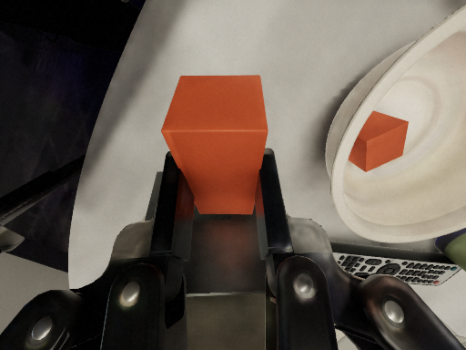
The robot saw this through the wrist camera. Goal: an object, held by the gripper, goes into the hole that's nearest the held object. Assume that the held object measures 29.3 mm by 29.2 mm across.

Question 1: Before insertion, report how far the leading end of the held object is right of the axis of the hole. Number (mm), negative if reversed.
+12.5
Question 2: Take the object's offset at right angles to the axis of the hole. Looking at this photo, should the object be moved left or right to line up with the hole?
It should be moved left.
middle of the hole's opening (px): [207, 197]
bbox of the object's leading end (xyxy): [199, 170, 252, 214]
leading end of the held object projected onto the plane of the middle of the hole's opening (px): [227, 197]
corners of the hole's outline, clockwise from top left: [186, 178], [230, 176], [231, 219], [180, 221]
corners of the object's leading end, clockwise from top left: [204, 170], [250, 170], [252, 214], [199, 214]
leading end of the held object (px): [226, 190]
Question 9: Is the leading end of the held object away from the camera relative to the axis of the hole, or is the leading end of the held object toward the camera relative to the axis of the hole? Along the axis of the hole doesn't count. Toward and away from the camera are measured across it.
toward
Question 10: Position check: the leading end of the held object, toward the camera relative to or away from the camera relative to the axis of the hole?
toward
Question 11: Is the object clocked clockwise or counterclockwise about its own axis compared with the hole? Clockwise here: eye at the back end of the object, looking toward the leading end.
clockwise
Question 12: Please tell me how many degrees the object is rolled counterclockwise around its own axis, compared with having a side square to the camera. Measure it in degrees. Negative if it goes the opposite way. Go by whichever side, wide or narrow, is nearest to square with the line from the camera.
-7
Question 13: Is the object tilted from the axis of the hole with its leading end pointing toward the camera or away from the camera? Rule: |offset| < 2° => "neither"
neither
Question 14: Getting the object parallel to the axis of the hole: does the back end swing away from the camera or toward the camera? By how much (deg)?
0°
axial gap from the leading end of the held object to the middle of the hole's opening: 8.1 mm
